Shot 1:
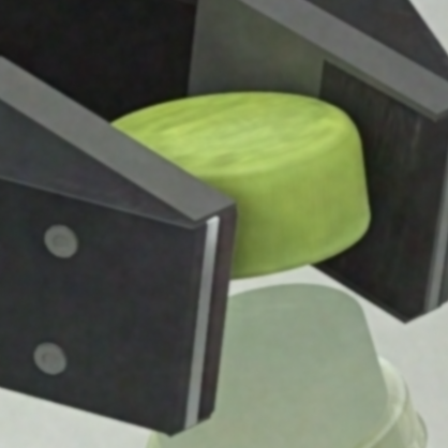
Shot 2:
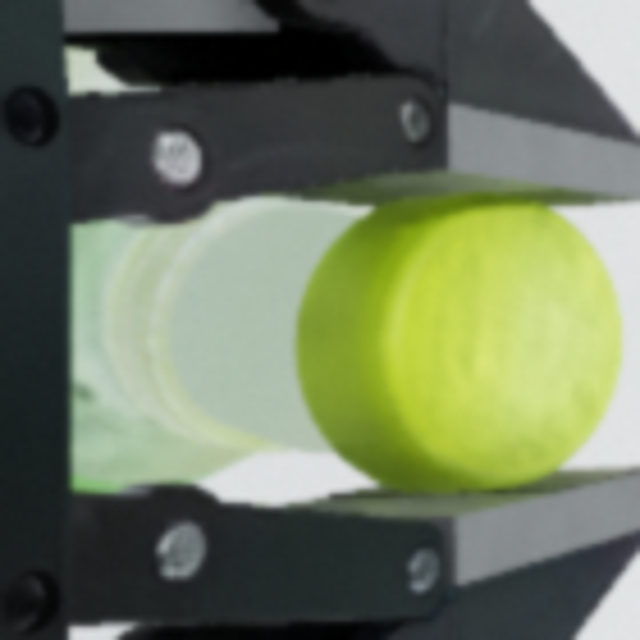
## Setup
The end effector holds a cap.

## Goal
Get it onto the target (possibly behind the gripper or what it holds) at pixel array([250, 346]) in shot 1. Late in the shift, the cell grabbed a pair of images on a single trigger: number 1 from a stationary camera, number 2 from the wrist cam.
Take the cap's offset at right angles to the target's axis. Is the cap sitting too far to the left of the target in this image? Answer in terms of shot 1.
No
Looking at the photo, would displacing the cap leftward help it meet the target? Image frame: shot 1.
Yes
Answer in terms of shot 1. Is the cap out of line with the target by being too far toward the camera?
No
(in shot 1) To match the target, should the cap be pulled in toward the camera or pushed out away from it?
Pulled in
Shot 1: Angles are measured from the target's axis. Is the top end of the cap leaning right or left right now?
Right
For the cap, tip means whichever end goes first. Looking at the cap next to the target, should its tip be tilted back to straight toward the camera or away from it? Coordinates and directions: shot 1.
Its tip should be tilted back away from the camera.
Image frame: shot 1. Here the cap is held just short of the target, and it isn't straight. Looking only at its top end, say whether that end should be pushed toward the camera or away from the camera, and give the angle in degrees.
Toward the camera, 8°
